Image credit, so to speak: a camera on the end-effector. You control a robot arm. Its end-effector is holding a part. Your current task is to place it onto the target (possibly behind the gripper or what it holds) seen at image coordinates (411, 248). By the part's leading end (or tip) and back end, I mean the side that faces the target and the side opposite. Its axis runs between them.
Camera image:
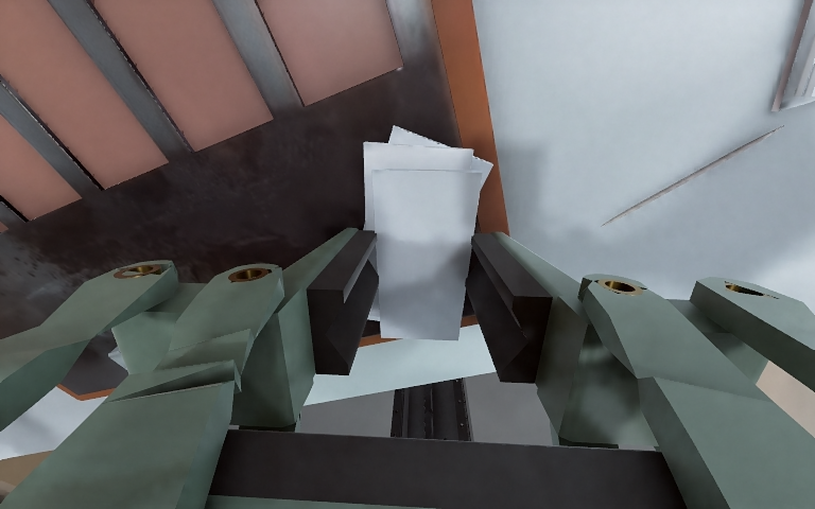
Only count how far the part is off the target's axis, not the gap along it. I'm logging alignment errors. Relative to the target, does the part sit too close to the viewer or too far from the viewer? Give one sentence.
It sits too far from the viewer.

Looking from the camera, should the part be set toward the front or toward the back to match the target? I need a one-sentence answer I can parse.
It should be set toward the front.

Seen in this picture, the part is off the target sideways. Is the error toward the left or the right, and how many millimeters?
Toward the right, 4.7 mm

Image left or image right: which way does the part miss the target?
Image right

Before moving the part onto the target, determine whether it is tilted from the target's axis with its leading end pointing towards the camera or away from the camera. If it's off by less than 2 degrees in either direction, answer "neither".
neither

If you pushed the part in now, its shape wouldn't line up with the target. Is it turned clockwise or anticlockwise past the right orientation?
It's turned anticlockwise past it.

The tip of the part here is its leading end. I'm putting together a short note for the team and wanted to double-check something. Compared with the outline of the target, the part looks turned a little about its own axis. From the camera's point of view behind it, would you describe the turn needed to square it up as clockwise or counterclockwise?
Clockwise

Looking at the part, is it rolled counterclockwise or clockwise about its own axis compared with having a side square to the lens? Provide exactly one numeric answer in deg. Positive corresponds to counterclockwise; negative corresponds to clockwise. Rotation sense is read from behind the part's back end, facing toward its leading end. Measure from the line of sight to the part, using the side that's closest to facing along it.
-2

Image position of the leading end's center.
(422, 267)

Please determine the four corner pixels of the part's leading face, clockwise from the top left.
(372, 168), (481, 170), (457, 337), (381, 334)

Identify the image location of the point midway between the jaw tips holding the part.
(422, 259)

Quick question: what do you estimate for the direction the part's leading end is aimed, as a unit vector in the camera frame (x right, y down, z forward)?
[0.04, -0.50, 0.86]

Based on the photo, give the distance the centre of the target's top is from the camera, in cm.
10.6 cm

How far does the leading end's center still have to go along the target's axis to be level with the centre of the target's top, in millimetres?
2.9 mm

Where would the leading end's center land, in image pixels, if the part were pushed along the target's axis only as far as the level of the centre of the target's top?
(422, 263)

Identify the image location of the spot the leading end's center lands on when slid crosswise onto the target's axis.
(410, 252)

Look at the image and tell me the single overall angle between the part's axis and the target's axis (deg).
1 degree
